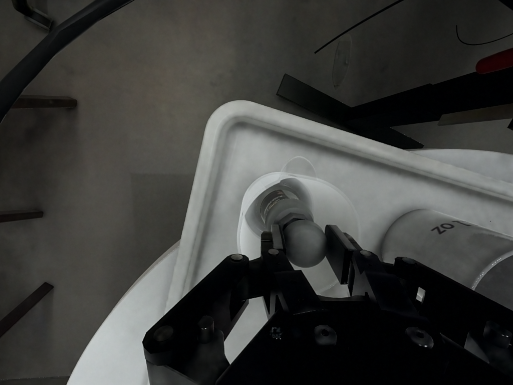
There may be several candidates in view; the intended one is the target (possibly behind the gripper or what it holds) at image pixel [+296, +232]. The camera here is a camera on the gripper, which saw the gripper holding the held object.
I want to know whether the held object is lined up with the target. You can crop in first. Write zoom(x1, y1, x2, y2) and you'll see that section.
zoom(240, 190, 340, 290)
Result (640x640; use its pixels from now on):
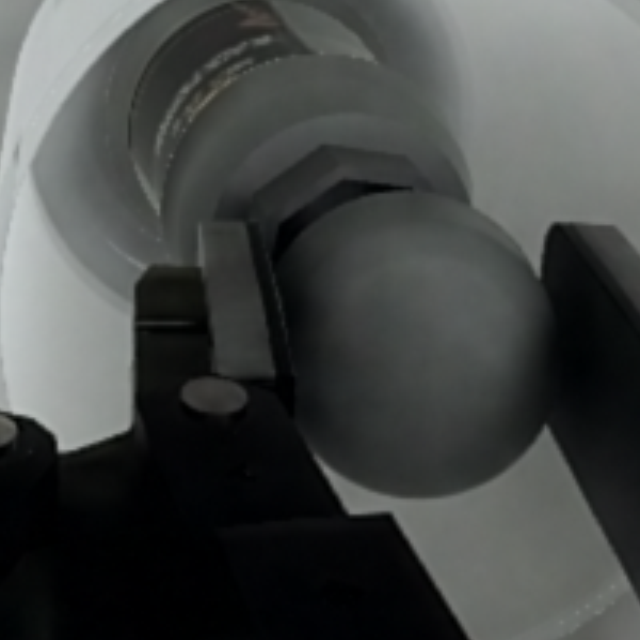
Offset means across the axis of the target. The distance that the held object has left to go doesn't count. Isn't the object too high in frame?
No
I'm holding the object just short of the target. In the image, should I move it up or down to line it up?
up
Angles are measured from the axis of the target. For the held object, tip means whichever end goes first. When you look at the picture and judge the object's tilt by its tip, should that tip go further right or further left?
The tip should go further left.
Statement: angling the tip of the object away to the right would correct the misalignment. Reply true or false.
false
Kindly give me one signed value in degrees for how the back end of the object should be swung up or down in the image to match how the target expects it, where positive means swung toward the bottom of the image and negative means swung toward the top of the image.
+7°
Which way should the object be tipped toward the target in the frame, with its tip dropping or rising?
rising
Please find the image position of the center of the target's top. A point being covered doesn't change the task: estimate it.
(362, 273)
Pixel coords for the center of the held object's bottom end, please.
(403, 335)
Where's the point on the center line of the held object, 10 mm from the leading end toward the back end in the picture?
(422, 363)
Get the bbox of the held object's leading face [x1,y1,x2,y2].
[258, 191, 548, 477]
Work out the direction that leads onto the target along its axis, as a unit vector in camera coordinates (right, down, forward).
[-0.09, -0.20, 0.98]
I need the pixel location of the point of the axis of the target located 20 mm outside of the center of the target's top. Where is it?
(414, 348)
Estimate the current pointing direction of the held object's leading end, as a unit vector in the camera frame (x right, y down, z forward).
[0.00, -0.07, 1.00]
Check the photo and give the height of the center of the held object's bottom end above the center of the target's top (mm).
5 mm
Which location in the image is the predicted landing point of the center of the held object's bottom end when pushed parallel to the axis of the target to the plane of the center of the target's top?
(390, 317)
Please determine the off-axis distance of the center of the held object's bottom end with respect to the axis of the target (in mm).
6 mm
